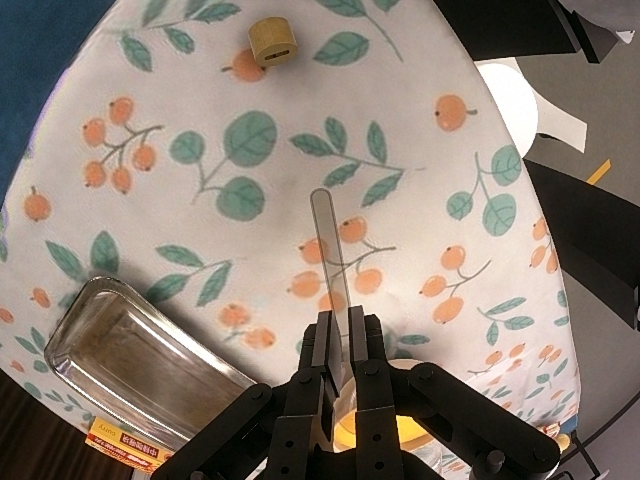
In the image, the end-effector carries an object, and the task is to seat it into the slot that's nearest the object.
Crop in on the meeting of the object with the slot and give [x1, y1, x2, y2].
[140, 0, 470, 330]
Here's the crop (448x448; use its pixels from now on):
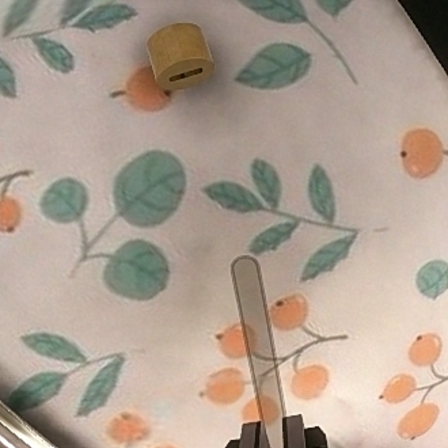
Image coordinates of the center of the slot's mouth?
(185, 74)
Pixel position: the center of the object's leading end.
(242, 255)
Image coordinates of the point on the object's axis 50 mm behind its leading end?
(268, 393)
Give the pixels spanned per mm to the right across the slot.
2.7
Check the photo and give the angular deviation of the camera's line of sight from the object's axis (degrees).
78 degrees
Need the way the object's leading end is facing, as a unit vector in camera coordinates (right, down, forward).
[-0.18, -0.98, 0.04]
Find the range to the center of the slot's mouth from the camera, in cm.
16.9 cm
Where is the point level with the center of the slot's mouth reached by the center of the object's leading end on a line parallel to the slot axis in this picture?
(189, 82)
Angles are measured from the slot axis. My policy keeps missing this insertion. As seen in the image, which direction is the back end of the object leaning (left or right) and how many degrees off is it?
Left, 6 degrees
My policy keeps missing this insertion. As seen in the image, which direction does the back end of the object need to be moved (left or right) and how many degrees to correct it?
Right, 6 degrees
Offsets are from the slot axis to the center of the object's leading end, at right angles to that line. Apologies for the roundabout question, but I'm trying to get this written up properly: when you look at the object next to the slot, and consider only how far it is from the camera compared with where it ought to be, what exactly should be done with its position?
Move it closer to the camera
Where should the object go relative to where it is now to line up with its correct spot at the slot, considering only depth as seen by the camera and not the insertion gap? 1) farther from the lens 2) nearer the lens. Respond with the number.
2
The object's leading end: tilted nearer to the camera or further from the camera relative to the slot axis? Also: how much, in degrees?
further, 7 degrees
